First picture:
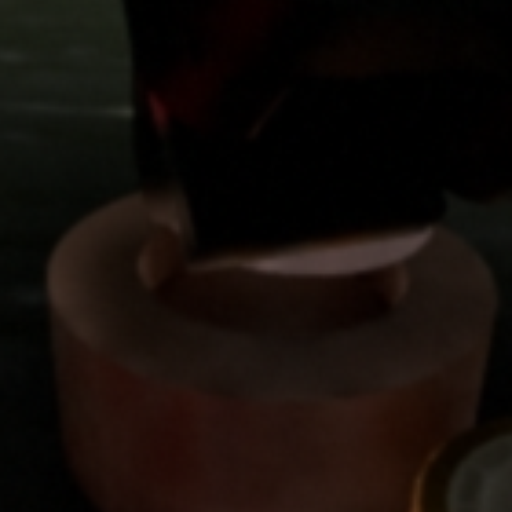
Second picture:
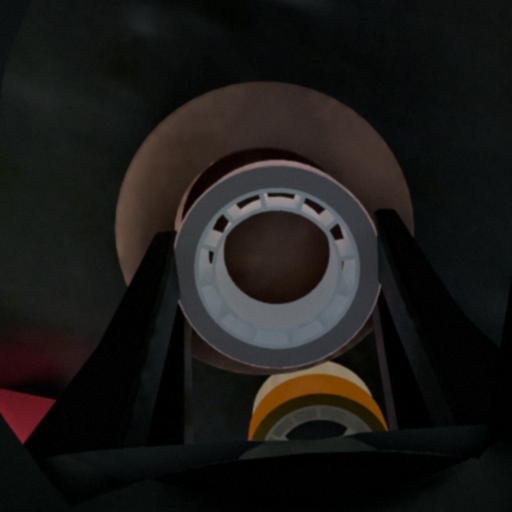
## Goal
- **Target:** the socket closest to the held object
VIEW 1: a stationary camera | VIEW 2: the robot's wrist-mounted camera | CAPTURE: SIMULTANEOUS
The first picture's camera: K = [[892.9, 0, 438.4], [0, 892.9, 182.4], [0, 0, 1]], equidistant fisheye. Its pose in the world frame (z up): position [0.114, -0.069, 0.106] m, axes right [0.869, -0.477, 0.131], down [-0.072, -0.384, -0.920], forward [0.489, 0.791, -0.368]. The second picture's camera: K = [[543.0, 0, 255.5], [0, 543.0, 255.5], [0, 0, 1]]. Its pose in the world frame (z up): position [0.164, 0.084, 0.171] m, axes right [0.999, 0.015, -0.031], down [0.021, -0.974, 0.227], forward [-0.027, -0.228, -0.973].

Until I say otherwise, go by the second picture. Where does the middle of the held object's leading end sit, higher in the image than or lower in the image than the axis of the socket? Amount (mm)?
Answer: 1.8 mm lower
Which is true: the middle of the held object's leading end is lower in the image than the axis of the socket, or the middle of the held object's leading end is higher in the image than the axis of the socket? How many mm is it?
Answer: 1.8 mm lower
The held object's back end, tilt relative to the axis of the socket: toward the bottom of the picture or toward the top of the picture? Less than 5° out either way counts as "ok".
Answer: ok
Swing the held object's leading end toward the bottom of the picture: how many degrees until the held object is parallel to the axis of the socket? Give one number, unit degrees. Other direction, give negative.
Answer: -1
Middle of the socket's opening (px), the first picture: (273, 263)
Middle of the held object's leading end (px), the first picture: (299, 212)
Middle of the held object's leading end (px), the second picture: (276, 253)
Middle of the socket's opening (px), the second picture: (263, 237)
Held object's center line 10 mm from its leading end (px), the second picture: (276, 263)
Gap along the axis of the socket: 10.1 mm
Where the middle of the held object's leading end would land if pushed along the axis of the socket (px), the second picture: (276, 244)
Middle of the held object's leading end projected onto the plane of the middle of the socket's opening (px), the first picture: (295, 266)
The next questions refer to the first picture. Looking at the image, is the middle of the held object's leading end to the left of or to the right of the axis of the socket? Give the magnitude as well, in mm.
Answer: 3.8 mm right
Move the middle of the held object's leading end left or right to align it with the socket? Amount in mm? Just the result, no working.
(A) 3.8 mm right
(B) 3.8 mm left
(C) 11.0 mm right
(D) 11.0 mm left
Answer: B
